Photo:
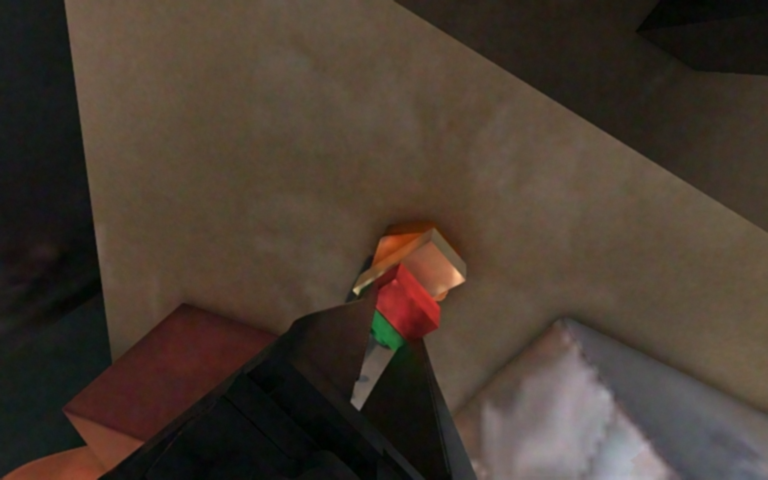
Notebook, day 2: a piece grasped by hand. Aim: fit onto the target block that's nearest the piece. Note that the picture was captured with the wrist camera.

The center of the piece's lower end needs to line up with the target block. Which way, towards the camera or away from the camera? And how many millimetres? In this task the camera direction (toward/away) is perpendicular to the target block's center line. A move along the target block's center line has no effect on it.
Away, 0.1 mm

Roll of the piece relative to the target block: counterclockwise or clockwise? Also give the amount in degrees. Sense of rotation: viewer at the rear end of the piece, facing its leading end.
0.0 degrees

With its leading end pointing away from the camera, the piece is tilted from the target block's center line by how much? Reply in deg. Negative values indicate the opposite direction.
6.4

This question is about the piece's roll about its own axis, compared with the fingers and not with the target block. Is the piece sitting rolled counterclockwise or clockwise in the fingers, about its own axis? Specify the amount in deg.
Counterclockwise, 0.1 degrees

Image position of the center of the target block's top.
(405, 286)

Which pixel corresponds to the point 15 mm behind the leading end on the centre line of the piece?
(394, 316)

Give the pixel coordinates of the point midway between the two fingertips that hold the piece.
(390, 318)

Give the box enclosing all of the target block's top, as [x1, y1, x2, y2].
[351, 240, 467, 323]

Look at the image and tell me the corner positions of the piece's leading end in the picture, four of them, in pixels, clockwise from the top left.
(360, 288), (401, 261), (441, 307), (399, 330)

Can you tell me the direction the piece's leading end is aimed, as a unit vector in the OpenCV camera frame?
[0.21, -0.41, 0.89]

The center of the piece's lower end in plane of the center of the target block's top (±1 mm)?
No

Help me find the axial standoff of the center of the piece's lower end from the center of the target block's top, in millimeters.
10.3 mm

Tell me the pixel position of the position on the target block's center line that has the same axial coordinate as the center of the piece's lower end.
(401, 298)

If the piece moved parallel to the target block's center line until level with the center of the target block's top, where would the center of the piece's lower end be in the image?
(403, 285)
